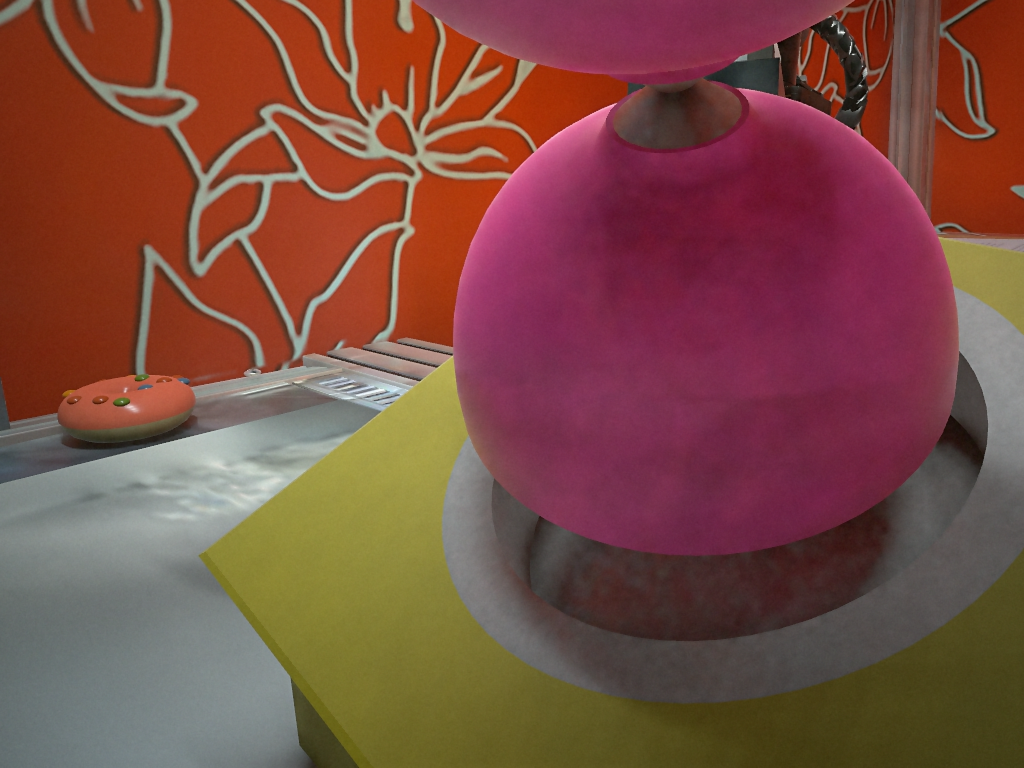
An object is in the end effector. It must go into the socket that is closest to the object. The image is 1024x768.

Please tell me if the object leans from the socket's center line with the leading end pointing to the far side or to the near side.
far side
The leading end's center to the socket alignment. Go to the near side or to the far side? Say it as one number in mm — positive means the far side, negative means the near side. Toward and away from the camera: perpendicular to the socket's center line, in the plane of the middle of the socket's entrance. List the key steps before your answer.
Leading end at [694, 356], socket at [716, 435]
Gap along the axis ≈ 11.4 mm
Pushed straight in, it lands at [710, 404]
Its miss has a component of 30.9 px to the far side
Scale that way ≈ 3.64 px/mm
Offset = 30.9 / 3.64 = 8.5 mm
So: -8.5
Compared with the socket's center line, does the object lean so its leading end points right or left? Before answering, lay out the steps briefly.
Leading end at [694, 356]
50 mm back along its center line: [674, 97]
If it were straight, that would be at [606, 95]
The difference has a component of 63.0 px right
At about 7.2 px/mm, that's 63.0 / 7.2 = 8.8 mm
Its back end leans asin(8.8 / 50) = 10° that way, so its leading end points left
So: left
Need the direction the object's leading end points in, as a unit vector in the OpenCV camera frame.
[0.19, 0.70, 0.69]
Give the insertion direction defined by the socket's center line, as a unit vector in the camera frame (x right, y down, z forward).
[0.36, 0.75, 0.56]
